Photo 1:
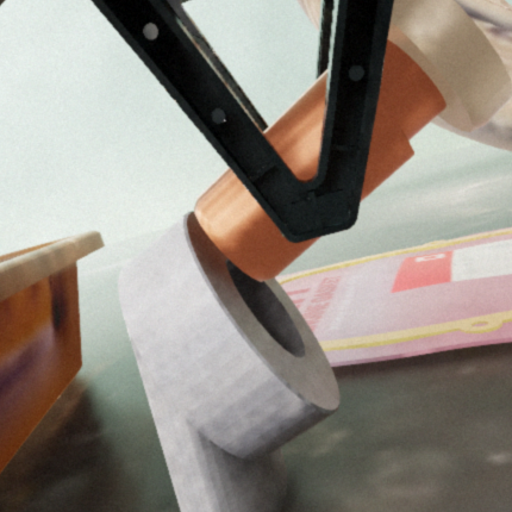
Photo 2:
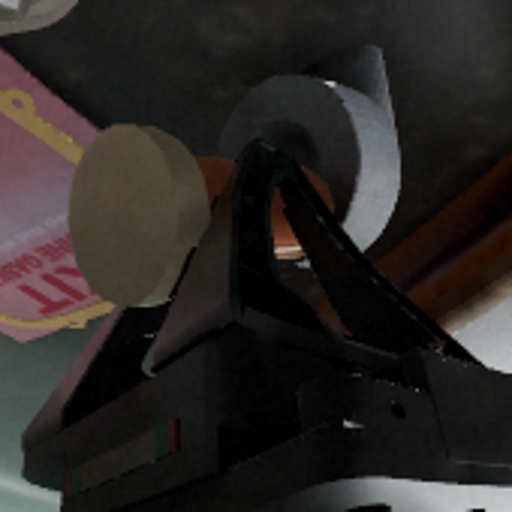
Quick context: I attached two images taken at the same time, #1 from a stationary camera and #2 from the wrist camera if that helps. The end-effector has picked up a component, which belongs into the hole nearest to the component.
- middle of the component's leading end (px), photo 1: [230, 242]
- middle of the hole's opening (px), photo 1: [266, 304]
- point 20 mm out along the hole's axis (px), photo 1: [332, 255]
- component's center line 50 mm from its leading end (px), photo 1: [400, 84]
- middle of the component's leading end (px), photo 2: [298, 211]
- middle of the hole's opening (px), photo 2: [278, 167]
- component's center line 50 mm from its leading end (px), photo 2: [159, 208]
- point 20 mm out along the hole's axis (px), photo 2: [229, 158]
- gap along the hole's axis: 3.7 mm
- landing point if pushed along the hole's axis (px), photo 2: [307, 212]
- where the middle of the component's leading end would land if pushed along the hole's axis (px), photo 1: [218, 252]
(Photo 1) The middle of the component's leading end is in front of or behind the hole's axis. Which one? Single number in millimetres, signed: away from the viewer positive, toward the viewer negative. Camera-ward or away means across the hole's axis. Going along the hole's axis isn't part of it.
-5.9
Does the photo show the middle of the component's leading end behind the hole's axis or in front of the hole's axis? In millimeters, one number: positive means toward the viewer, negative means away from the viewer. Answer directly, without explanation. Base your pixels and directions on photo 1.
5.9
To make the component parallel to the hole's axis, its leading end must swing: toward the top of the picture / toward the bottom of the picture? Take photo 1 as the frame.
up
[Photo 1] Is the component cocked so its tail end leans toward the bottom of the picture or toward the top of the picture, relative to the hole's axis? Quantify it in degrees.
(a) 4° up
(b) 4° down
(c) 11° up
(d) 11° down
a
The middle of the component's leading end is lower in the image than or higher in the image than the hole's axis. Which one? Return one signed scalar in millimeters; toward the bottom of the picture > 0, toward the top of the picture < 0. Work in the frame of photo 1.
-17.0
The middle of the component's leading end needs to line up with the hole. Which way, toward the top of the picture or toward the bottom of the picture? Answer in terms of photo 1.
down
